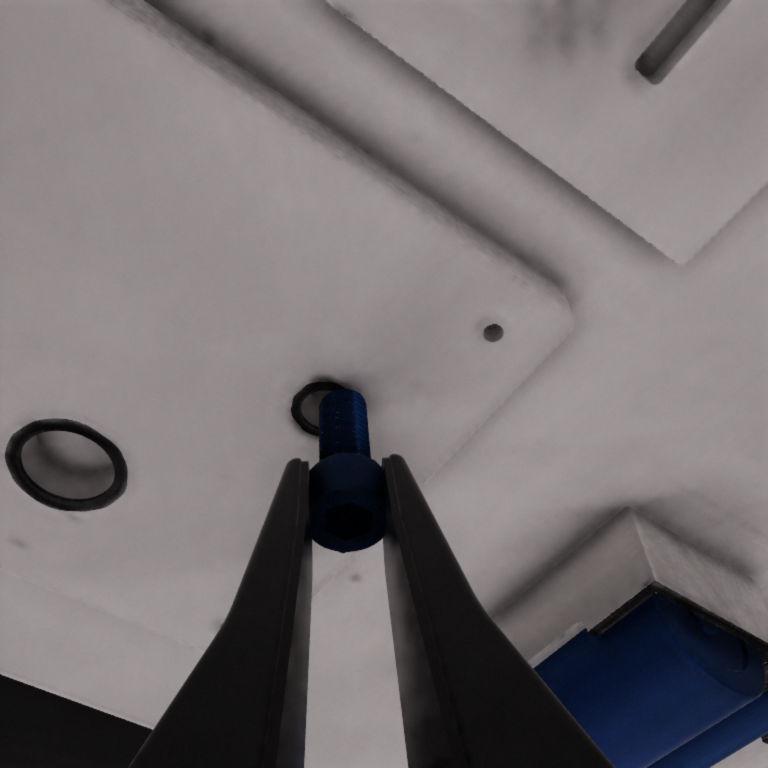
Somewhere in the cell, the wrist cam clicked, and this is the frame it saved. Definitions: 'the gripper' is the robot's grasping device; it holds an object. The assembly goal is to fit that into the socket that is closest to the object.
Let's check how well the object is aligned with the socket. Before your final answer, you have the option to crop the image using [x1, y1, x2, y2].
[260, 330, 450, 520]
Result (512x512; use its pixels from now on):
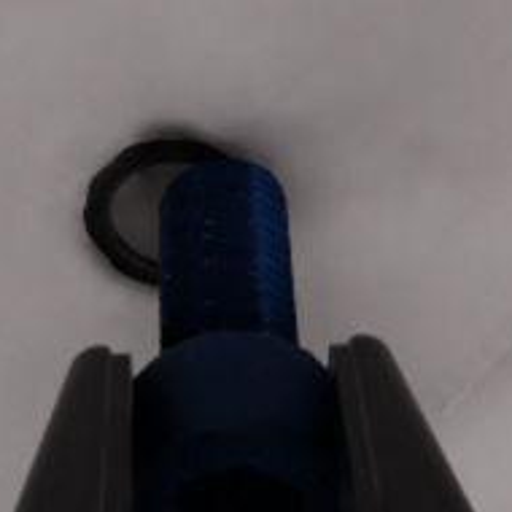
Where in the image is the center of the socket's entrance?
(177, 217)
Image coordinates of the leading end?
(222, 205)
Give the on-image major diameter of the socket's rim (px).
135 px
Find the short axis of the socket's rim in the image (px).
108 px
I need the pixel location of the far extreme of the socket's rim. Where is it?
(173, 271)
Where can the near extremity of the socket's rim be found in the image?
(181, 162)
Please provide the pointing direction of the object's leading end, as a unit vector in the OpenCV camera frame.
[-0.07, -0.56, 0.82]
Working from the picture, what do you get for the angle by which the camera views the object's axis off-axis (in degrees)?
36°
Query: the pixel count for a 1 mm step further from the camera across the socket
12.4
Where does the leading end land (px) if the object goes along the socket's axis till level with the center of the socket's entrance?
(224, 189)
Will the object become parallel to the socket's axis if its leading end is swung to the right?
yes
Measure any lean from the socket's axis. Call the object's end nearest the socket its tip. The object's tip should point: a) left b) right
b
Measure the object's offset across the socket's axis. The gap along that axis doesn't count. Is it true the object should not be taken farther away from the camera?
No
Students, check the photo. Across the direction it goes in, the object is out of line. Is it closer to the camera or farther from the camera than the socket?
Closer
